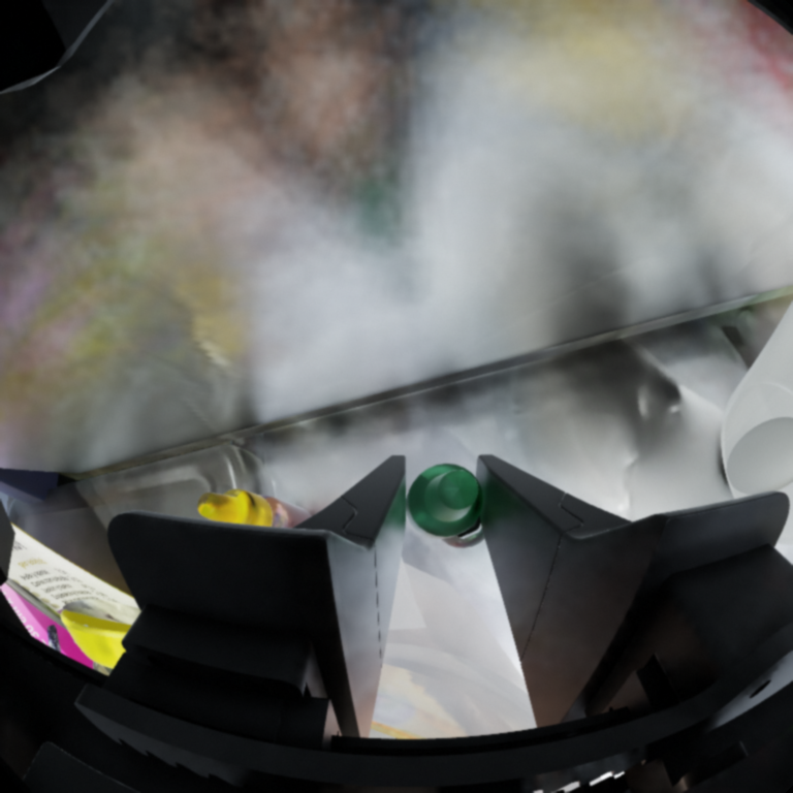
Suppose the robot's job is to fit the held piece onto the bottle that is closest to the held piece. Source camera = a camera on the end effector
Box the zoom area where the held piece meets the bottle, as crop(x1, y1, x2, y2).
crop(340, 440, 500, 600)
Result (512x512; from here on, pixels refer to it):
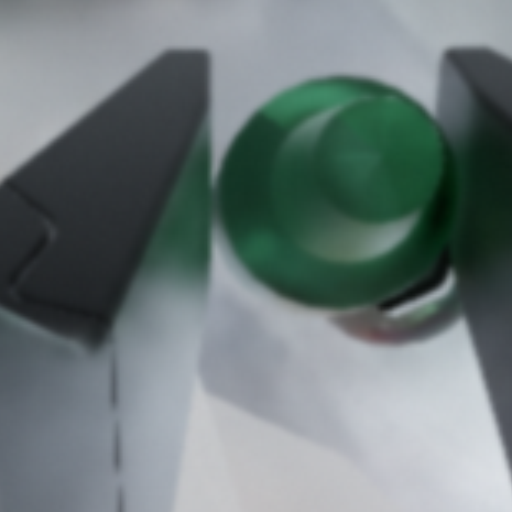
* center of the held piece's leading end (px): (321, 208)
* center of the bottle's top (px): (384, 231)
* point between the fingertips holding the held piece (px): (312, 106)
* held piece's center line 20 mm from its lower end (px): (343, 174)
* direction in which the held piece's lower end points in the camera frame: [0.02, 0.40, 0.92]

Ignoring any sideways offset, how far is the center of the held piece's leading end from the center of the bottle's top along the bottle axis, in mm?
Unclear when looking along the axis: roughly 2 to 15 mm. A look from the side would settle it.
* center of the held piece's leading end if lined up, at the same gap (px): (371, 218)
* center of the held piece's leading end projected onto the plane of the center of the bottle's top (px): (338, 222)

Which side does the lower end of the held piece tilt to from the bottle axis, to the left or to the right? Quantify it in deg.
14 degrees left

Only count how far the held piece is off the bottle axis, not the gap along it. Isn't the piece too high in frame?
Yes

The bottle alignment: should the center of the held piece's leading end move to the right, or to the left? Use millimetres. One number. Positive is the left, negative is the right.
-4.6

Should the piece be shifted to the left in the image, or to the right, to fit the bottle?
It should be shifted to the right.
